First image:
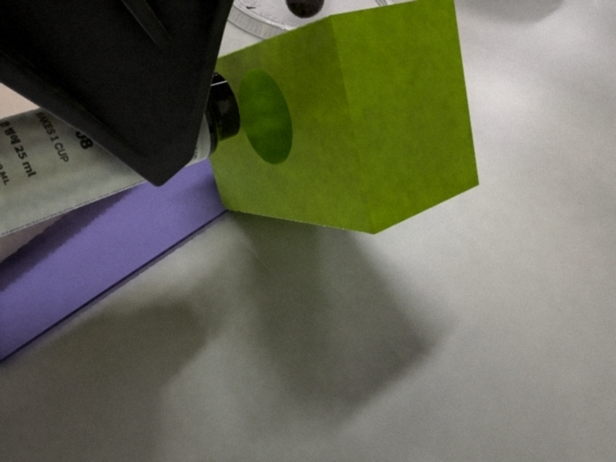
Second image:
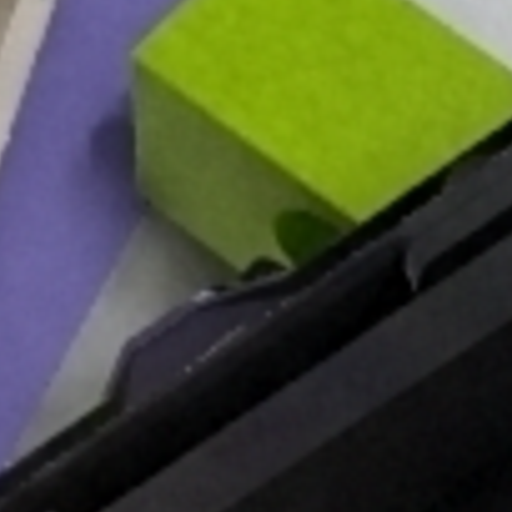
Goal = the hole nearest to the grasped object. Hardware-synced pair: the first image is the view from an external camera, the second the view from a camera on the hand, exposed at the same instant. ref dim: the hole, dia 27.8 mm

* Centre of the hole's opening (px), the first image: [264, 118]
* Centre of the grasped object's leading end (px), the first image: [222, 104]
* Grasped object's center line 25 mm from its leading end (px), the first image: [137, 133]
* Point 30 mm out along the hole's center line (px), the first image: [167, 145]
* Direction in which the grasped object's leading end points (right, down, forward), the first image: [0.78, -0.40, 0.47]
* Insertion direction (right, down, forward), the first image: [0.79, -0.34, 0.51]
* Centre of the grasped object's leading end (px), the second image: [294, 293]
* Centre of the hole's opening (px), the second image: [333, 265]
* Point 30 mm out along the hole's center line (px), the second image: [229, 389]
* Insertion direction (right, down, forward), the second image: [0.59, -0.71, 0.38]
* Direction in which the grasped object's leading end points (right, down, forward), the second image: [0.61, -0.72, 0.32]
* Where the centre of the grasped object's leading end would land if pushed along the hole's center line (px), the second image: [333, 247]
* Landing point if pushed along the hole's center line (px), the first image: [256, 96]
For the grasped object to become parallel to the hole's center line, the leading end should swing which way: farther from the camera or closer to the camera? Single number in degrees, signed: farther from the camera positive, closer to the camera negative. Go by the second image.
4
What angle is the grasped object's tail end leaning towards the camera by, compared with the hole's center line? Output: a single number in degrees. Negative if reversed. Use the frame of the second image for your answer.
-4
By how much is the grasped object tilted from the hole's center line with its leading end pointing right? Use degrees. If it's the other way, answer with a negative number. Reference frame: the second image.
0
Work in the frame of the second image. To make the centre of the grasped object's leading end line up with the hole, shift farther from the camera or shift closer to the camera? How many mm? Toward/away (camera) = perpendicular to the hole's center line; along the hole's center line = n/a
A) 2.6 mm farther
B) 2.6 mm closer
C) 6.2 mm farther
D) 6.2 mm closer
C
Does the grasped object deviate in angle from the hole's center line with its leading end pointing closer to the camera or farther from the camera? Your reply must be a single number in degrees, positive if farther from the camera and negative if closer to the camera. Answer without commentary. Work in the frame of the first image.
-1
